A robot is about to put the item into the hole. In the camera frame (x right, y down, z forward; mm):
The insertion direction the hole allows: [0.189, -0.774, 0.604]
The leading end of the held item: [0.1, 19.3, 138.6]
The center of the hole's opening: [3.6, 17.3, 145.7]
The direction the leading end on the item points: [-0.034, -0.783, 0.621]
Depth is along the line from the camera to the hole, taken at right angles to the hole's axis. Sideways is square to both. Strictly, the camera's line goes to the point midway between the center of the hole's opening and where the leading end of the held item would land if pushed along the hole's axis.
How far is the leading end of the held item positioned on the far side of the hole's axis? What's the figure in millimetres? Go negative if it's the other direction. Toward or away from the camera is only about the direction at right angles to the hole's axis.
-4.1

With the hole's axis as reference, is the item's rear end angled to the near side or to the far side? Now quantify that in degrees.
2 deg to the near side

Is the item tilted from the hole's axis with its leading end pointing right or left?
left

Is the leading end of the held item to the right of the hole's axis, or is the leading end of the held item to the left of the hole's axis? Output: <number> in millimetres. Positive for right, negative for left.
-2.7
